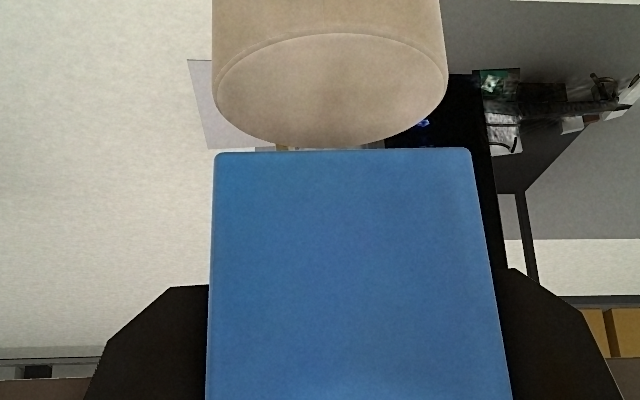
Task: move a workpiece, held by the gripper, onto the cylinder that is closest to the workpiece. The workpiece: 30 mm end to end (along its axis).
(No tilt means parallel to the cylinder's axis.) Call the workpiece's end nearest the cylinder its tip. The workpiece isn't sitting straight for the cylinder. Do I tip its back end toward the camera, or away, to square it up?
Away
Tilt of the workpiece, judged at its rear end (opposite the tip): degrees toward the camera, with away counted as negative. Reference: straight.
8.0°
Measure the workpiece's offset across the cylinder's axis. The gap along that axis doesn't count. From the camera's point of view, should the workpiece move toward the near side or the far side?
Toward the near side.
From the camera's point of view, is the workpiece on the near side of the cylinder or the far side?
The far side.
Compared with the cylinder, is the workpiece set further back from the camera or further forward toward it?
Further back
